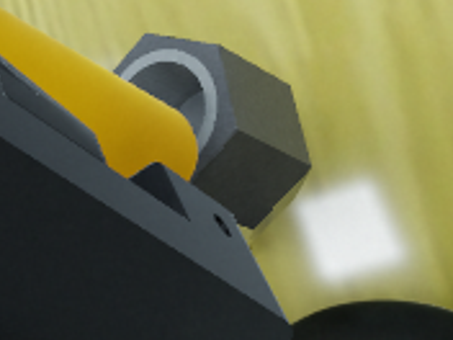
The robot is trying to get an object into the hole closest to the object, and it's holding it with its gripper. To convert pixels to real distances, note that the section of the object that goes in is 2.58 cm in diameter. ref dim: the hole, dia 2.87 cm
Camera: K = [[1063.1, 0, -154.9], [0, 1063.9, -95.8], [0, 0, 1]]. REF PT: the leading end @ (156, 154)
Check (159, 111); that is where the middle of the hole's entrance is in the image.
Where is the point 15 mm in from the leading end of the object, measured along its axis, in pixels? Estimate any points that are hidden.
(126, 140)
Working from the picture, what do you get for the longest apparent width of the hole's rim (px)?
104
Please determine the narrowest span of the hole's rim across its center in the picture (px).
87
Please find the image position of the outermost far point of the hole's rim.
(120, 94)
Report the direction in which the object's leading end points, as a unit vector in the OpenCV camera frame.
[0.68, 0.37, 0.64]
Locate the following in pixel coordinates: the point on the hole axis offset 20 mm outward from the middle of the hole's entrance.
(114, 89)
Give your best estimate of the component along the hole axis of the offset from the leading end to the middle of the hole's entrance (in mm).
15.5
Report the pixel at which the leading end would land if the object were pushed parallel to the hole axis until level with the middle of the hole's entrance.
(191, 169)
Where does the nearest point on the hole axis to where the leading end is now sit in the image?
(125, 94)
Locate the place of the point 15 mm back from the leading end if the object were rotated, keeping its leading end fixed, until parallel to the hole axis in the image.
(120, 138)
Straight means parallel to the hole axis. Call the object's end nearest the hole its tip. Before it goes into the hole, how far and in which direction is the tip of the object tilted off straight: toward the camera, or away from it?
7° away from the camera
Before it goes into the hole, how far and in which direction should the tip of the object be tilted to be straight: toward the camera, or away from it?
7° toward the camera
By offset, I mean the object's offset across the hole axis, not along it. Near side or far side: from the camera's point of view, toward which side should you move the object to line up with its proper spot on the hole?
Far side
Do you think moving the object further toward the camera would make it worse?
Yes
